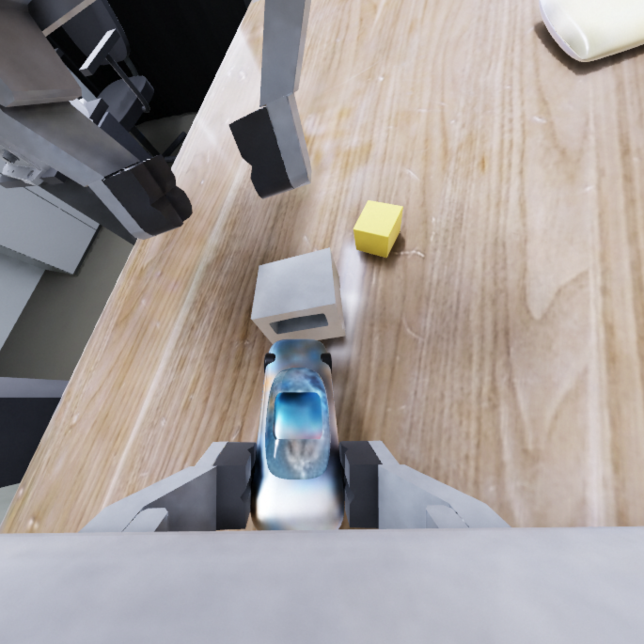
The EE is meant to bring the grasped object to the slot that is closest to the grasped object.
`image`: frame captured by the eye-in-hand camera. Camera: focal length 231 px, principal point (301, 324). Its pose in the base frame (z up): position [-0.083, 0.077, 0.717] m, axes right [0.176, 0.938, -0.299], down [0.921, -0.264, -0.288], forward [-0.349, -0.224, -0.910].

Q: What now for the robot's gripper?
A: Tilt the grasped object's back end 9° farther from the camera, pivoting on its leading end. Roll it 18° counterclockwise, as seen from its back end. Shift the grasped object 4 mm farther from the camera. Then push it straight in.
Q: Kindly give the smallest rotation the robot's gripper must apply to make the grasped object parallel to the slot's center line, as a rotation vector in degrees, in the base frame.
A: [2, 8, -3]
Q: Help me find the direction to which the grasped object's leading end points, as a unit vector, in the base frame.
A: [-0.91, 0.03, -0.42]
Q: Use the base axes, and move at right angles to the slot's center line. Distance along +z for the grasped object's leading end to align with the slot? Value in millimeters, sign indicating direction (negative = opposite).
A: -4
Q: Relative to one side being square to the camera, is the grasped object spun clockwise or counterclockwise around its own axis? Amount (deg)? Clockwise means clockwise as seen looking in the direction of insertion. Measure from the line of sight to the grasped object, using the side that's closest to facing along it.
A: 0°
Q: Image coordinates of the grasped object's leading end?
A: (298, 339)
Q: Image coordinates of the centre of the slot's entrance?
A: (298, 324)
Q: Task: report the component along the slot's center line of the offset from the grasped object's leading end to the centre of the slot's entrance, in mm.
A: 13
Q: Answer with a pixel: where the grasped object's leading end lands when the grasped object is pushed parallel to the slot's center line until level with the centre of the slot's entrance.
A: (298, 319)
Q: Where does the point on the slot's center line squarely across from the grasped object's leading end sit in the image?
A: (298, 343)
